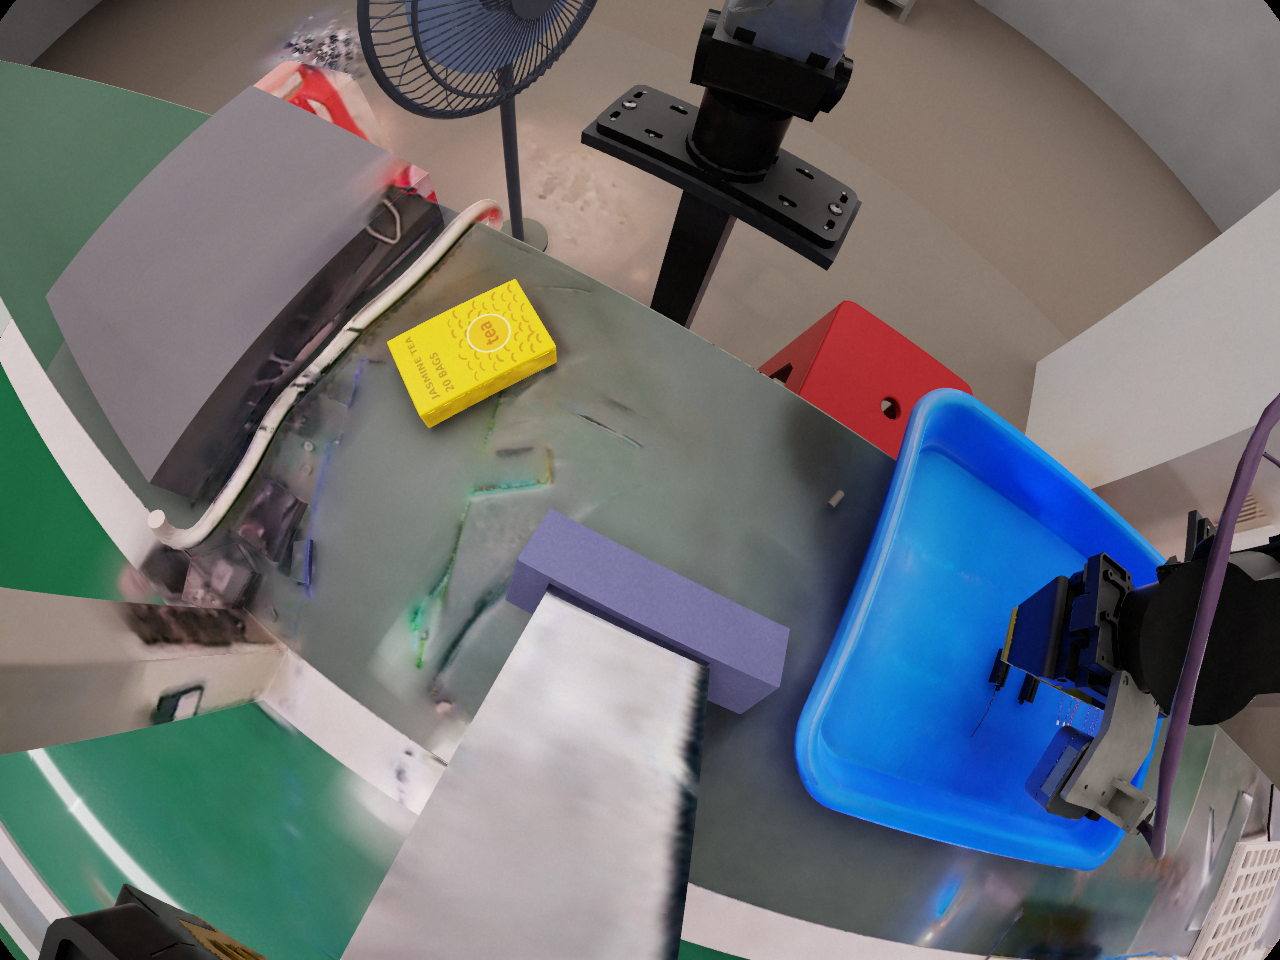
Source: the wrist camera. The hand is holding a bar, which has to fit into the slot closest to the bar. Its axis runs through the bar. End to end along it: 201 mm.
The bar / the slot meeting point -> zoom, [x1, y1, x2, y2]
[320, 340, 940, 960]
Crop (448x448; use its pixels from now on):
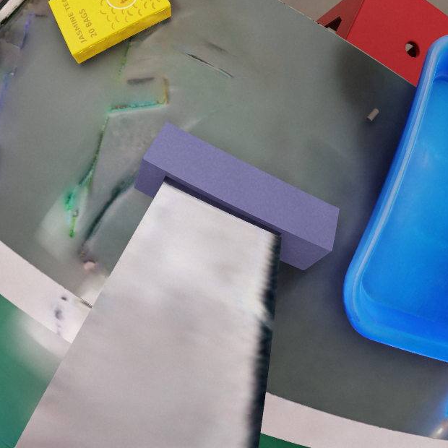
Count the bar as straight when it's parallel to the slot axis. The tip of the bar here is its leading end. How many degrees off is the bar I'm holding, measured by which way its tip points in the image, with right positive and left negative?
-4°
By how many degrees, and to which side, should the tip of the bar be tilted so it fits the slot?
4° to the right
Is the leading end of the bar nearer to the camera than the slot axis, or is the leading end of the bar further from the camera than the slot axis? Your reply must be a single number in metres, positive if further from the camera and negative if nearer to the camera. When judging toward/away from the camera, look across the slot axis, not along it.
0.0001
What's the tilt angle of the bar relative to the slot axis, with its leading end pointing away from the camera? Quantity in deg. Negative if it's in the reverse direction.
19
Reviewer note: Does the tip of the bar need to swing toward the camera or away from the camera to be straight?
The tip needs to swing 19° toward the camera.
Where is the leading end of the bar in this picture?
[221, 213]
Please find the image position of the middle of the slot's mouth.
[222, 207]
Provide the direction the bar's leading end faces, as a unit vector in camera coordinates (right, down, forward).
[0.16, -0.35, 0.92]
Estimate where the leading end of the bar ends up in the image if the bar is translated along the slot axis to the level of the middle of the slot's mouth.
[223, 208]
